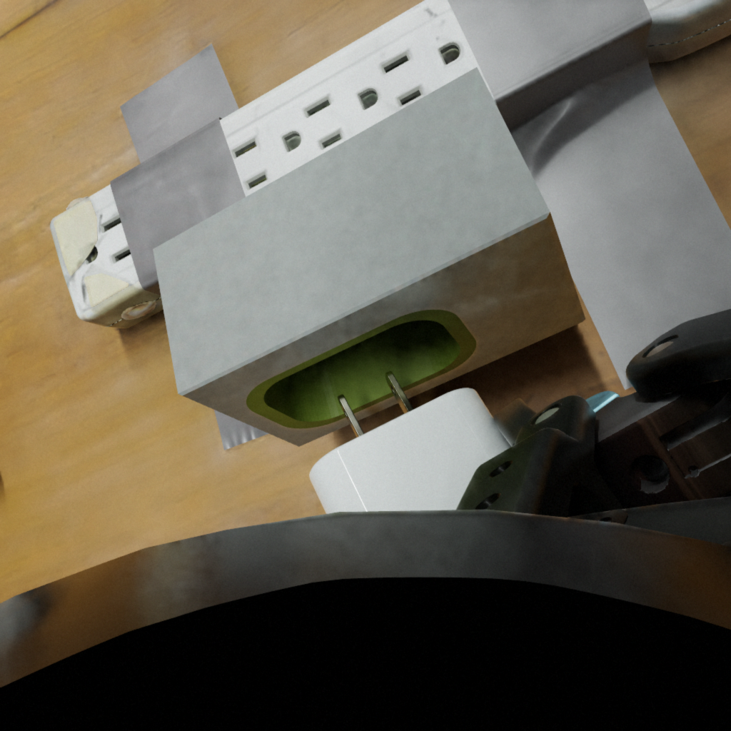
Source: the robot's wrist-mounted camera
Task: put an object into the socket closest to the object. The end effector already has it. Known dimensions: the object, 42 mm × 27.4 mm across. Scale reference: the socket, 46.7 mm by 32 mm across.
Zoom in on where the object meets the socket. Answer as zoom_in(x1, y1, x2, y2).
zoom_in(190, 250, 530, 590)
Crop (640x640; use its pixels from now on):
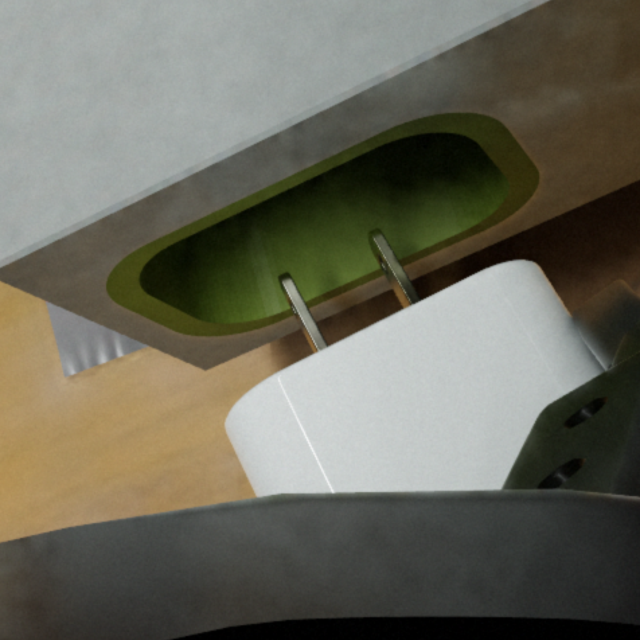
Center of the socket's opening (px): [327, 237]
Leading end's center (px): [328, 256]
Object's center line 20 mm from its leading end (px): [401, 388]
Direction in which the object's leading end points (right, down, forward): [-0.44, -0.78, 0.44]
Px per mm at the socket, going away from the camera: 3.3
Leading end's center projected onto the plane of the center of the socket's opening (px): [322, 238]
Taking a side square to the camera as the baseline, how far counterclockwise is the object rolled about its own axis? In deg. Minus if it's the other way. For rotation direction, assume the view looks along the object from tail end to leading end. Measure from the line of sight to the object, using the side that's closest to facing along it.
-7
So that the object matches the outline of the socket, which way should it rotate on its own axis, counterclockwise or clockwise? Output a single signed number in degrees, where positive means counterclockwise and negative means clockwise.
19
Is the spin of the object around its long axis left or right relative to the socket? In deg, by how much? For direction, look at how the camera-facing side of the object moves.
19° right
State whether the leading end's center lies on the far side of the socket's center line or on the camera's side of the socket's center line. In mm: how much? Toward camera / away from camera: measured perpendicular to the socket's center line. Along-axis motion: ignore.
0.1 mm to the camera's side
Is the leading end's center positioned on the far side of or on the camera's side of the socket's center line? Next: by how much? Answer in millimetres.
0.1 mm to the camera's side
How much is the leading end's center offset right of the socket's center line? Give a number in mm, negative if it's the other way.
-0.6
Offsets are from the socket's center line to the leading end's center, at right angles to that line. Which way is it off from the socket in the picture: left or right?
Left
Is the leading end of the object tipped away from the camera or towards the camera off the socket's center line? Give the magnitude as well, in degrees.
1° away
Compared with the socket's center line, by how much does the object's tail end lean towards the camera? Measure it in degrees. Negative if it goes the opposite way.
1
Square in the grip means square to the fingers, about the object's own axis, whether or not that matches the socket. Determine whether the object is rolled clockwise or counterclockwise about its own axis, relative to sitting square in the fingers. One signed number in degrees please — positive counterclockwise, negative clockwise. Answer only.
-18
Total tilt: 11°
